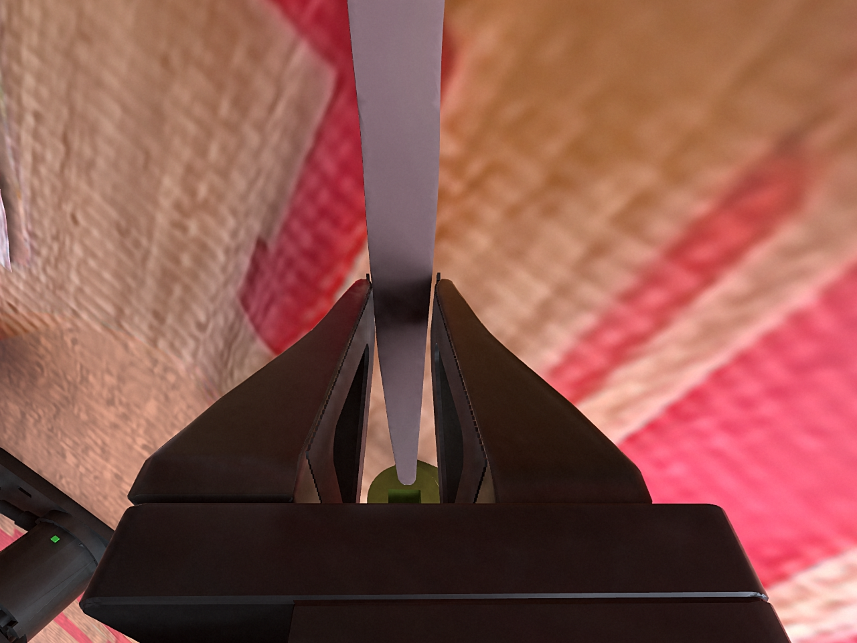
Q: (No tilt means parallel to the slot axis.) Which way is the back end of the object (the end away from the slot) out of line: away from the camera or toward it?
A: Away from the camera

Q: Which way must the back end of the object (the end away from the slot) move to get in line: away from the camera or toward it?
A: Toward it

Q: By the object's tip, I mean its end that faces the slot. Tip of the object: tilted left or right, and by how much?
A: Right by 4°

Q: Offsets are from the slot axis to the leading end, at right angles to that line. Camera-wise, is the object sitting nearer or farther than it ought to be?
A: farther
